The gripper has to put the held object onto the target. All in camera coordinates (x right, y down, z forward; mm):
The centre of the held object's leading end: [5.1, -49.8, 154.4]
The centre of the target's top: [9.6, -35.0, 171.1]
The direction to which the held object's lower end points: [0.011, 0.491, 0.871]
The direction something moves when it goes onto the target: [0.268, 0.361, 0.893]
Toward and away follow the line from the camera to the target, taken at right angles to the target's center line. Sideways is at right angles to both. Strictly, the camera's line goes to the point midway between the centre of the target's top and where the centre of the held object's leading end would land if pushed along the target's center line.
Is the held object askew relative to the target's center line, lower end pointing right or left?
Left
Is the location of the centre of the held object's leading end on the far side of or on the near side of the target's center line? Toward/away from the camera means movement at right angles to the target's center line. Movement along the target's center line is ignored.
Far side
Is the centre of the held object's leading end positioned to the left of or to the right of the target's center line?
Right
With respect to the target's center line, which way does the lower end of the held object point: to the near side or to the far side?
Near side
